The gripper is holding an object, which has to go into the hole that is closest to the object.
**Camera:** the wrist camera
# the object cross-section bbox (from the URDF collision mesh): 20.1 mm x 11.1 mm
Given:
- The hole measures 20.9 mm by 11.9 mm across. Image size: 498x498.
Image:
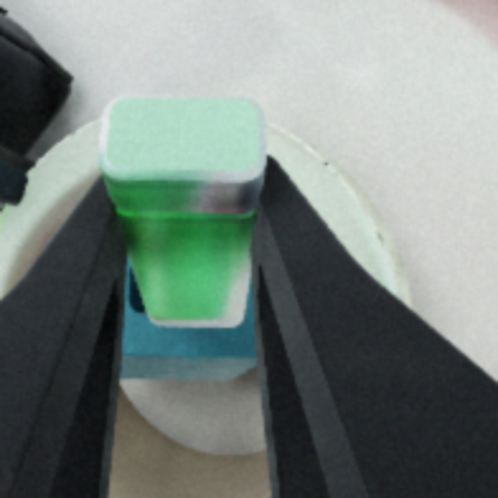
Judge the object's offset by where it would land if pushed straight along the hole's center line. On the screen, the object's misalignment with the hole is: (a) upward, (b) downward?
(b) downward
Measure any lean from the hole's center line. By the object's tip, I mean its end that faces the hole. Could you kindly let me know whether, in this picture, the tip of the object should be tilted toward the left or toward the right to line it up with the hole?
The tip should be tilted toward the left.
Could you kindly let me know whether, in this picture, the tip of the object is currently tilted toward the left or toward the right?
The tip is tilted toward the right.
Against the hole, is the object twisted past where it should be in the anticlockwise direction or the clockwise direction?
clockwise
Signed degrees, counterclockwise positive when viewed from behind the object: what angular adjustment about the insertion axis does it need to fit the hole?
+3
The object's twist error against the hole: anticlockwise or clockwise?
The twist error is clockwise.
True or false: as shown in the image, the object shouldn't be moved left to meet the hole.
False
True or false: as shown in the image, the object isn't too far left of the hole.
True
